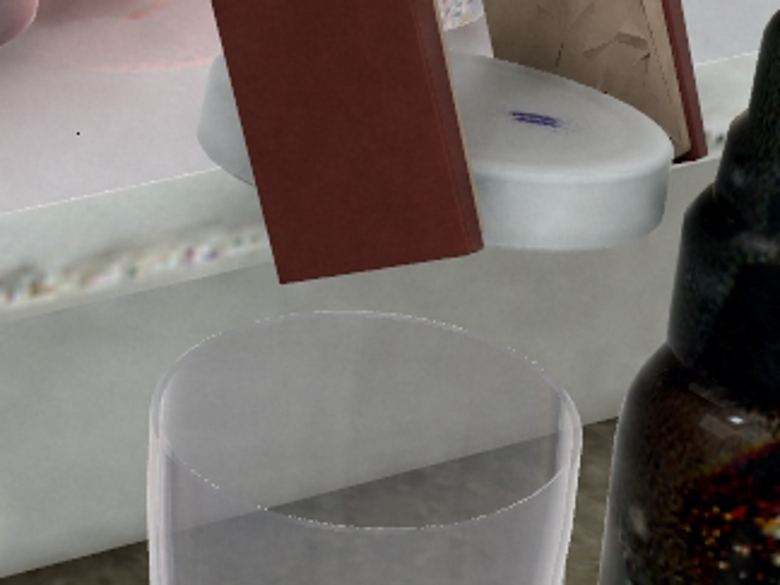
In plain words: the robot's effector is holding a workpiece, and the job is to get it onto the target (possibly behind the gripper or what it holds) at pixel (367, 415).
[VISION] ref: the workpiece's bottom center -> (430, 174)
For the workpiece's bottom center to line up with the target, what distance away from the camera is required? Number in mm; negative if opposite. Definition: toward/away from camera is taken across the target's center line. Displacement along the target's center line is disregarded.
-10
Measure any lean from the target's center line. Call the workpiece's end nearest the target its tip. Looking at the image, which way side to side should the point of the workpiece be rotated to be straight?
Right
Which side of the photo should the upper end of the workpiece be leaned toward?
The left.
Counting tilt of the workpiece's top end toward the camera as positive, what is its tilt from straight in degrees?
-11.9°
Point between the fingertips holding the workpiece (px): (504, 208)
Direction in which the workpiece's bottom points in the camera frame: [-0.19, 0.95, 0.25]
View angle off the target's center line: 59.3 deg
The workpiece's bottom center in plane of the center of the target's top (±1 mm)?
No
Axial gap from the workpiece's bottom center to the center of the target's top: 27 mm
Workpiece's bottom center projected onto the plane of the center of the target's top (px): (412, 375)
